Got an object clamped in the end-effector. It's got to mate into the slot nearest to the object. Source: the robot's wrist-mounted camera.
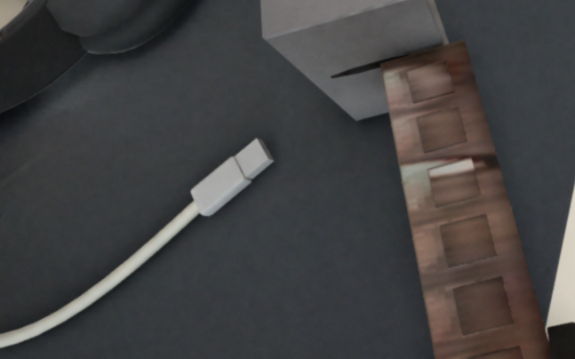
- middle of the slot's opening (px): [372, 66]
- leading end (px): [422, 52]
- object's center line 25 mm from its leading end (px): [439, 124]
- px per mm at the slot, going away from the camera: 1.5
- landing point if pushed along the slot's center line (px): [421, 47]
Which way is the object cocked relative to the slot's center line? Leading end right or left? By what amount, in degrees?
1 degree left
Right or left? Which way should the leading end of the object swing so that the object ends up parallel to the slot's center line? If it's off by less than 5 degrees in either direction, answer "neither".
neither
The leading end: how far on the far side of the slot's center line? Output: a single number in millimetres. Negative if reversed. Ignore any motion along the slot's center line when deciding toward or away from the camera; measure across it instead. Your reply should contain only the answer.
-6.4
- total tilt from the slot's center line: 1 degree
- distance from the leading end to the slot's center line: 17.7 mm
